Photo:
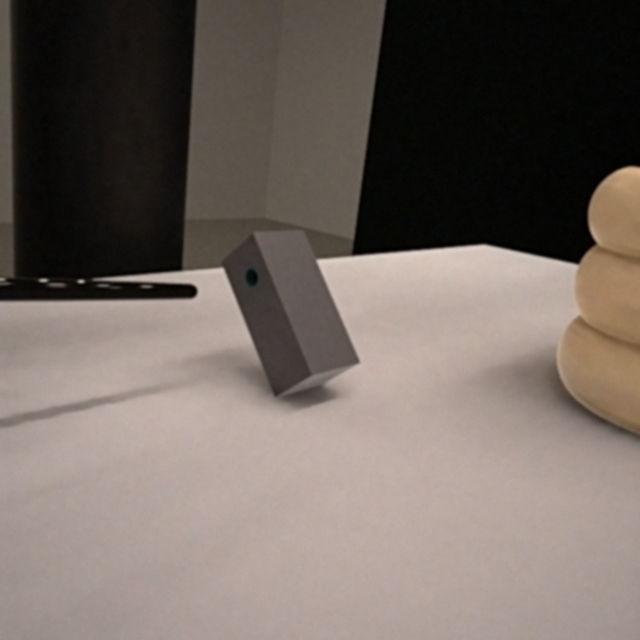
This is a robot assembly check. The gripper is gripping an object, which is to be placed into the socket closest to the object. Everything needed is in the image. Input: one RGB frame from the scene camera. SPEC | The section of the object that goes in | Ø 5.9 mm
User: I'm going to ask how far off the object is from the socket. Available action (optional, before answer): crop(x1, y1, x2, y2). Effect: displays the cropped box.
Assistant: crop(120, 180, 300, 360)
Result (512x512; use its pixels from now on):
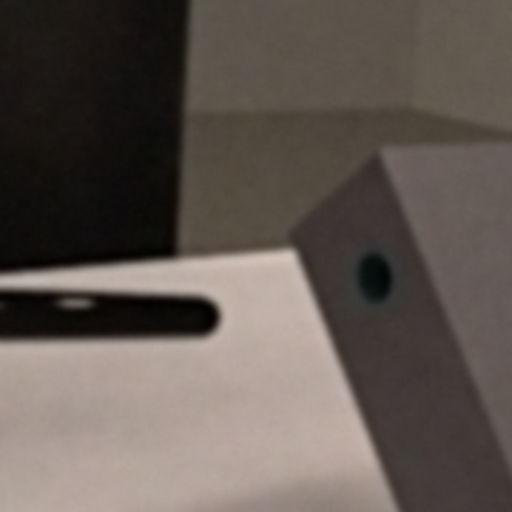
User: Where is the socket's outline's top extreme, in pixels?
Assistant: [371, 252]
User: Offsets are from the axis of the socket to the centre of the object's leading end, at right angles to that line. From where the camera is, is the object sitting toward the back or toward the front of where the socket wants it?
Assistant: front
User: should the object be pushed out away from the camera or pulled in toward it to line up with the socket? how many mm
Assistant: pushed out away from the camera, 1.8 mm
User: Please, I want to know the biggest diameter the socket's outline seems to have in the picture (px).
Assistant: 52 px
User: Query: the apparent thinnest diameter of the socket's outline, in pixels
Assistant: 34 px
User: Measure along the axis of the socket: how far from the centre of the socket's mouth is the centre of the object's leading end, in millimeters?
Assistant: 27.8 mm
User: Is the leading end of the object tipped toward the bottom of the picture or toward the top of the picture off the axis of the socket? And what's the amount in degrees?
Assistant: down, 6°
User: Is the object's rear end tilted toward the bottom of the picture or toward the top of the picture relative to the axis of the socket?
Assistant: up
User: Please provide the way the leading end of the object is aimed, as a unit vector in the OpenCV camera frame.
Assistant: [0.67, -0.02, 0.75]
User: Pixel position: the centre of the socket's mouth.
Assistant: [374, 278]
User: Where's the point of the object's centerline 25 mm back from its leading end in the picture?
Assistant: [40, 315]
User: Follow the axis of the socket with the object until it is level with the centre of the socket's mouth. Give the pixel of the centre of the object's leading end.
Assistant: [385, 298]
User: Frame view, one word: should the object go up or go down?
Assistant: up
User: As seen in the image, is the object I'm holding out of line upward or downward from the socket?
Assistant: downward
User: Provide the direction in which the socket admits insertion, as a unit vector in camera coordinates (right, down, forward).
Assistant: [0.68, -0.12, 0.72]
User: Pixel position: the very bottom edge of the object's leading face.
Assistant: [218, 336]
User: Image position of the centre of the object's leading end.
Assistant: [217, 317]
